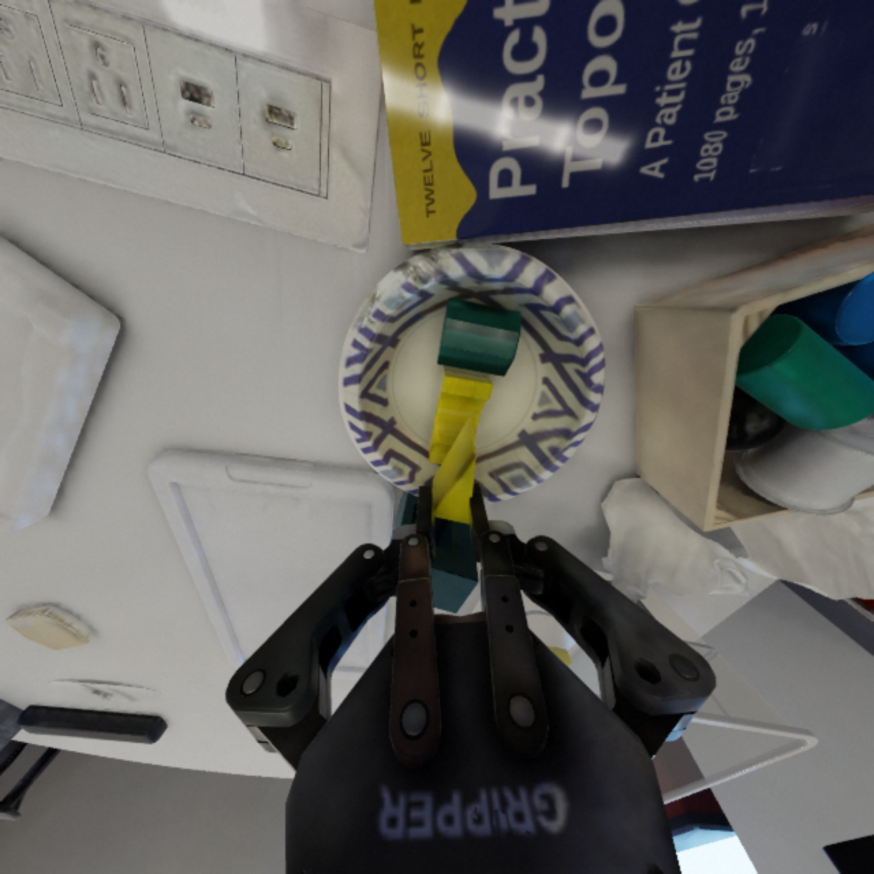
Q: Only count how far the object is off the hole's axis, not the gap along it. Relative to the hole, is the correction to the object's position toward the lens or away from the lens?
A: Toward the lens
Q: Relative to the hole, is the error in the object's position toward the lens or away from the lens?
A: Away from the lens
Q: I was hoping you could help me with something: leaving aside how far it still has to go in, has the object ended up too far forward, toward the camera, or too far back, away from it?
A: back
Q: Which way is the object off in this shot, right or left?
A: It's off to the right.
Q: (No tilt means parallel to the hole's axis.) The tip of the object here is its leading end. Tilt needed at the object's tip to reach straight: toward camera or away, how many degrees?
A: Toward, 15°
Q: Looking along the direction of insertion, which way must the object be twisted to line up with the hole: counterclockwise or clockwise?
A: clockwise
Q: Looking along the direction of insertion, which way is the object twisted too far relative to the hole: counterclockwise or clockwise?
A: counterclockwise
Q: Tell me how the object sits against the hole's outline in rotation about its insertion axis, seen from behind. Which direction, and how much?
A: Counterclockwise, 7 degrees
